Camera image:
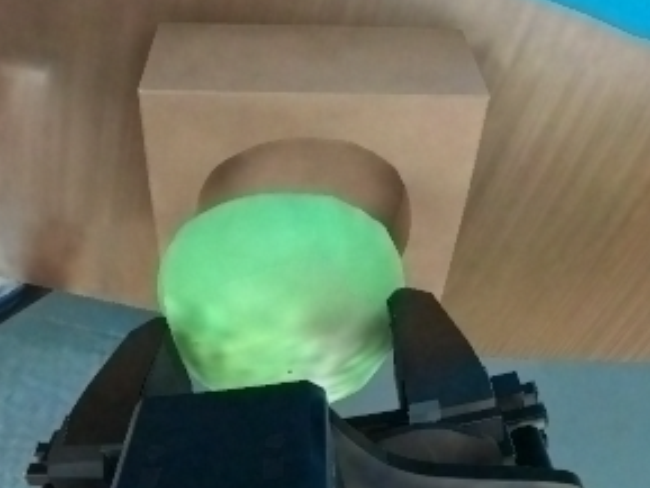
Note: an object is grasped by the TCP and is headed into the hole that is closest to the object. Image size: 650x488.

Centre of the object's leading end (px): [283, 290]
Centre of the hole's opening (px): [305, 226]
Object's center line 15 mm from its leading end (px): [285, 333]
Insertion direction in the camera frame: [0.00, -0.53, 0.85]
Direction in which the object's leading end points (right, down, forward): [-0.03, -0.43, 0.90]
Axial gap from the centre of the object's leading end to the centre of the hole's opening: 28.8 mm
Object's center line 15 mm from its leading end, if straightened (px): [283, 337]
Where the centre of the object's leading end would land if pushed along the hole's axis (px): [284, 212]

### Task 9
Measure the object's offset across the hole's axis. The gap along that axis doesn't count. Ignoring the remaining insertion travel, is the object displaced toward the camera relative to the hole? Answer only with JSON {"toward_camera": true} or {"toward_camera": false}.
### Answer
{"toward_camera": true}

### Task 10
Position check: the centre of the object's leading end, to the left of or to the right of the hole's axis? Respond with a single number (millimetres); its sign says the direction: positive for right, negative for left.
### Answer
-6.1

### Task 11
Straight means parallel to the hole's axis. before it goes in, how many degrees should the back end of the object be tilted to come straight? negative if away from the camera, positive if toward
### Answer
-6°

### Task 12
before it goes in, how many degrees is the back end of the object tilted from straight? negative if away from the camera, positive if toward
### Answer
+6°

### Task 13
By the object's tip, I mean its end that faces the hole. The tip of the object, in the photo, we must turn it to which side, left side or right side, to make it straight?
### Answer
right

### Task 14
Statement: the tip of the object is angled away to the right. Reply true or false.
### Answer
false
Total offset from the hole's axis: 8.3 mm
